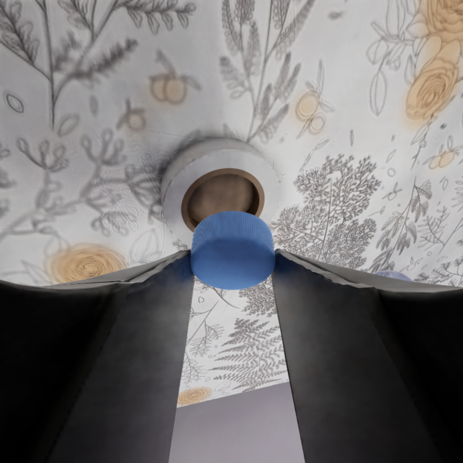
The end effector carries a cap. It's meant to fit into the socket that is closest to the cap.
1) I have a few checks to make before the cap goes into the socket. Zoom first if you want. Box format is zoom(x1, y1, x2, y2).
zoom(130, 100, 300, 270)
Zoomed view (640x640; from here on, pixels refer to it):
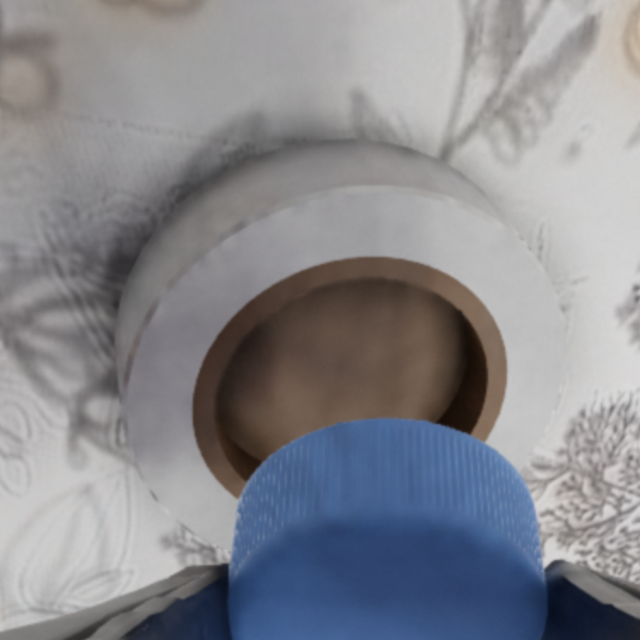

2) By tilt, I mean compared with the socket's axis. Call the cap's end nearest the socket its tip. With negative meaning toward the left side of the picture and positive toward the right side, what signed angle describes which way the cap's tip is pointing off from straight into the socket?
+14°

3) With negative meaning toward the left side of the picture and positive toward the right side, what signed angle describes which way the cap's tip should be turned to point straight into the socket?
-14°
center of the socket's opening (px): [354, 403]
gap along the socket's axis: 26.0 mm

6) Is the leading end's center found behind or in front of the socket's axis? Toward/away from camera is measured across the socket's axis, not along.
in front
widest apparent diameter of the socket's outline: 280 px
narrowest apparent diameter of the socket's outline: 224 px

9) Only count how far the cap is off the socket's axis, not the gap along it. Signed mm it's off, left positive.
2.0 mm

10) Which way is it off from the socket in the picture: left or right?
Left
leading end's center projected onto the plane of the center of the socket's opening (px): [334, 396]
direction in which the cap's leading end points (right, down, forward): [-0.01, -0.71, 0.71]
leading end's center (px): [385, 529]
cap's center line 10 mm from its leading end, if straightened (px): [410, 592]
